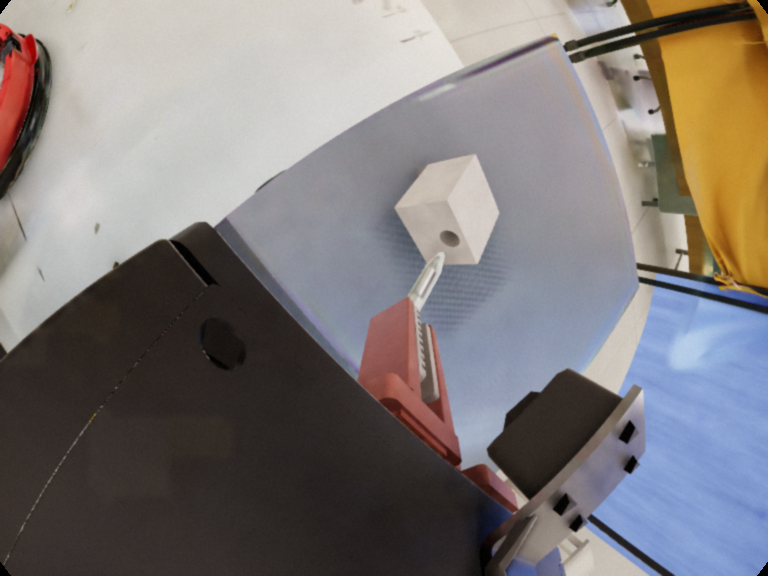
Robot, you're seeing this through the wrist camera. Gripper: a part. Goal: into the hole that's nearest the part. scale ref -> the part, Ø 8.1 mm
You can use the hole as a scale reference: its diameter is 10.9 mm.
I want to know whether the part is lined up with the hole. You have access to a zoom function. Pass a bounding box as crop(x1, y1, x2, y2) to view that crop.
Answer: crop(390, 210, 490, 310)
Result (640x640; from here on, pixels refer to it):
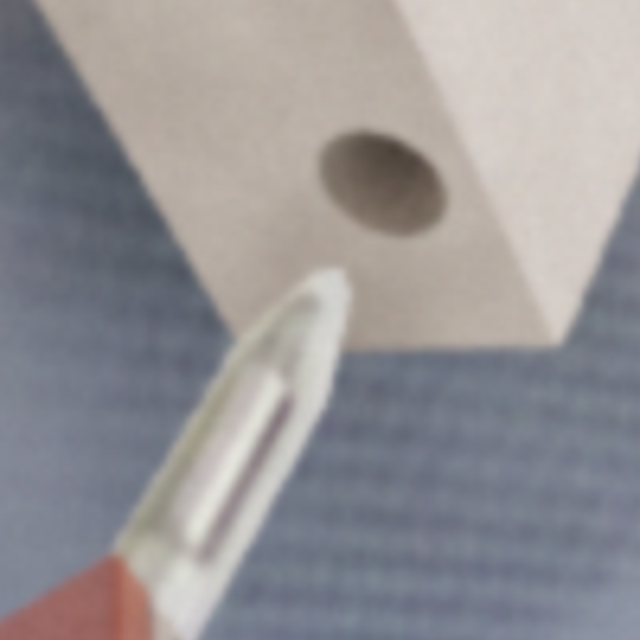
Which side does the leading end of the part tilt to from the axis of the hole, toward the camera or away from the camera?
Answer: away
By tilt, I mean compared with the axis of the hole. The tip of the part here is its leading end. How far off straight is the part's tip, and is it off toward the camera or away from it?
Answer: 6°, away from the camera
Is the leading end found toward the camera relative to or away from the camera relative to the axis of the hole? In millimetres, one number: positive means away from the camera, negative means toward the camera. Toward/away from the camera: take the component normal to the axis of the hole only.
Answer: 5.6
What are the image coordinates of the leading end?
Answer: (337, 272)
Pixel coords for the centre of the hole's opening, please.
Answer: (382, 184)
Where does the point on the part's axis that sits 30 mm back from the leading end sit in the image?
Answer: (191, 529)
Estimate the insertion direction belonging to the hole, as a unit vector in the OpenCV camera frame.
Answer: [0.48, -0.73, 0.48]
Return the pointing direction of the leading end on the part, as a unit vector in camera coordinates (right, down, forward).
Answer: [0.46, -0.67, 0.58]
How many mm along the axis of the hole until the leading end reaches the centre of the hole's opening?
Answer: 5.6 mm
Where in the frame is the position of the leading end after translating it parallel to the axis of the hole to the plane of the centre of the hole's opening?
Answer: (363, 226)
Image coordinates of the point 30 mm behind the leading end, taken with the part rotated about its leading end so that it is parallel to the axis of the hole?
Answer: (180, 553)
